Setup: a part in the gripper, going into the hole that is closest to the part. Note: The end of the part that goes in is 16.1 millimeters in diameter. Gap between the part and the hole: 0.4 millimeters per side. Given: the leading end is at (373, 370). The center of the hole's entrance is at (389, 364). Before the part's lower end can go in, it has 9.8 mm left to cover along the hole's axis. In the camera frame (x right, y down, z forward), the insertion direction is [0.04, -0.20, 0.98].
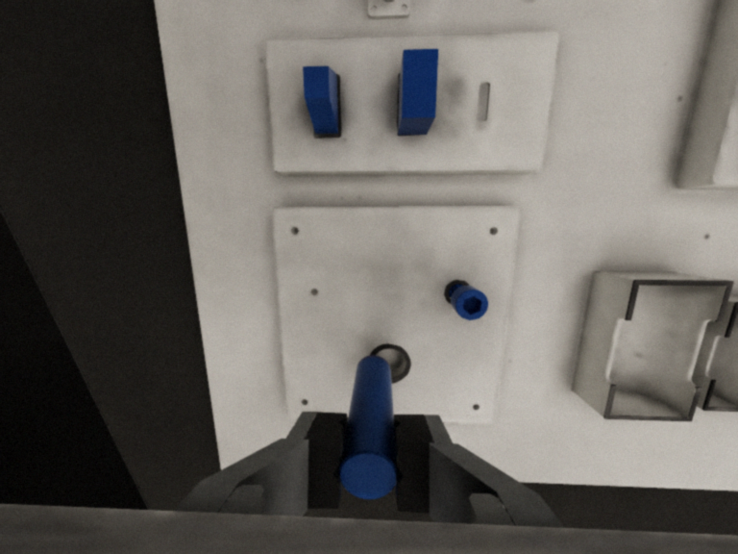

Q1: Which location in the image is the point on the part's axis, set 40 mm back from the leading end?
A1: (369, 443)
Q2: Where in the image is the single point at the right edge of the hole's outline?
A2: (406, 364)
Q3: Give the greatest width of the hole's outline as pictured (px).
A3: 34 px
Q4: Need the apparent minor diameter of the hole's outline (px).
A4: 31 px
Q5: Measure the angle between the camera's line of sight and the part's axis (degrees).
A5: 32°
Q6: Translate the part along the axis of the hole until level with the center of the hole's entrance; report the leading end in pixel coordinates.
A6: (374, 359)
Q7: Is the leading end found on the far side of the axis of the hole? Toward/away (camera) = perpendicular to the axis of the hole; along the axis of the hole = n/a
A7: No
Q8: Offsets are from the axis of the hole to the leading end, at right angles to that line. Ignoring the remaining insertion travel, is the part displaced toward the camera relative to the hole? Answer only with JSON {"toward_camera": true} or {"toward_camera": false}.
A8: {"toward_camera": true}
